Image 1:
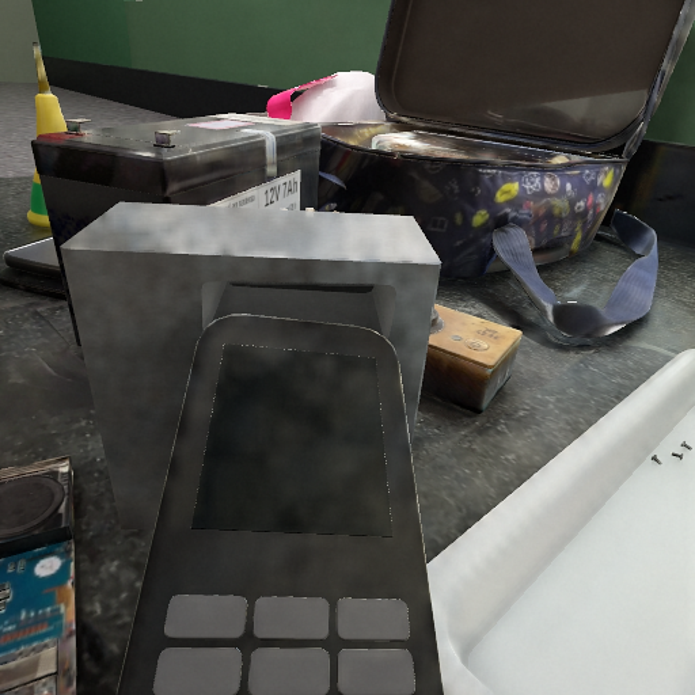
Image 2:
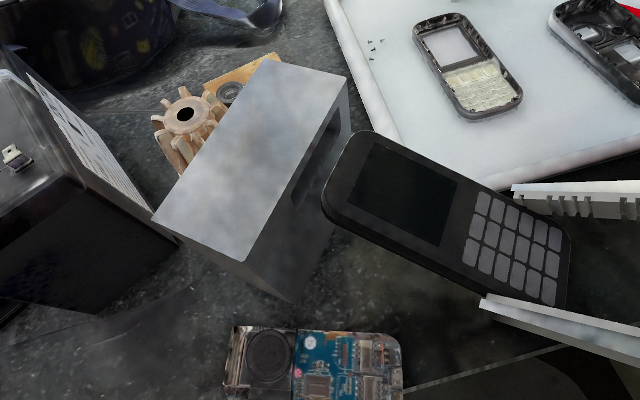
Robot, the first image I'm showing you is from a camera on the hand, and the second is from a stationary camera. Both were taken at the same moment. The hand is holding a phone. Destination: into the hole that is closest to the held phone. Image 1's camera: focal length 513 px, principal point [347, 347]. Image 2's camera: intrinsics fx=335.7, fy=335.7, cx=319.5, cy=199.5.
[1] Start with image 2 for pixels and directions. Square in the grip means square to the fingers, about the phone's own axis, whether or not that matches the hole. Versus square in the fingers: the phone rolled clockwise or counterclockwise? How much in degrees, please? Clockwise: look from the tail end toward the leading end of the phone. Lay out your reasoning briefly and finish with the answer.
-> Across its leading end, its midline runs from [318, 198] to [349, 138]
Square in the fingers, that would run from [317, 200] to [350, 135]
So it's rolled about 7° clockwise
=> 7 degrees clockwise
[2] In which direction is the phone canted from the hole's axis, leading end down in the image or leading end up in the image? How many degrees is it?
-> 8 degrees up
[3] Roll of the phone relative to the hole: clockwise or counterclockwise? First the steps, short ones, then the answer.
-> Across its leading end, its midline runs from [318, 198] to [349, 138]
Matched to the hole, that would run from [317, 200] to [350, 135]
So it's rolled about 7° clockwise
=> Clockwise
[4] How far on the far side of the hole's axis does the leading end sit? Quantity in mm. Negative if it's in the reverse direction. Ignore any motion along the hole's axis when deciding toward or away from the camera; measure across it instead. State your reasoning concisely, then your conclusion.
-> Image 2: leading end at [334, 166], hole at [318, 158]
Image 1: leading end at [299, 338], hole at [299, 312]
Let g be the gap along the axis, d the offset away from image 2's camera, and s the offset downward in image 2
s ≈ 1.1 mm
In image 2 it looks 7.9 mm out along the axis: 0.94 g + 0.35 d = 7.9
In image 1 it looks 5.9 mm out along the axis: 0.43 g + 0.78 d + 0.45 s = 5.9
Solving: g = 7.3 mm, d = 2.9 mm
=> 2.9
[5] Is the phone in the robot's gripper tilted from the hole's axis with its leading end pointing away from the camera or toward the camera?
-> Toward
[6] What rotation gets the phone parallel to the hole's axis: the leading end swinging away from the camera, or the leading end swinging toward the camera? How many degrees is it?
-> 15 degrees away
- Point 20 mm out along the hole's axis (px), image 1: [296, 353]
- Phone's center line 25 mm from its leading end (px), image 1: [296, 425]
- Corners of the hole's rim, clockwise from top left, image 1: [199, 277], [397, 285], [389, 347], [204, 341]
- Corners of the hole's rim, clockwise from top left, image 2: [338, 104], [342, 129], [297, 213], [288, 195]
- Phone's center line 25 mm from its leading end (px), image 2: [387, 192]
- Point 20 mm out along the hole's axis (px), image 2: [361, 172]
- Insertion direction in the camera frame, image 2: [-0.89, -0.33, 0.30]
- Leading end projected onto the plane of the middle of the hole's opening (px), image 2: [319, 161]
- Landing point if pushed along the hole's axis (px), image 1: [300, 324]
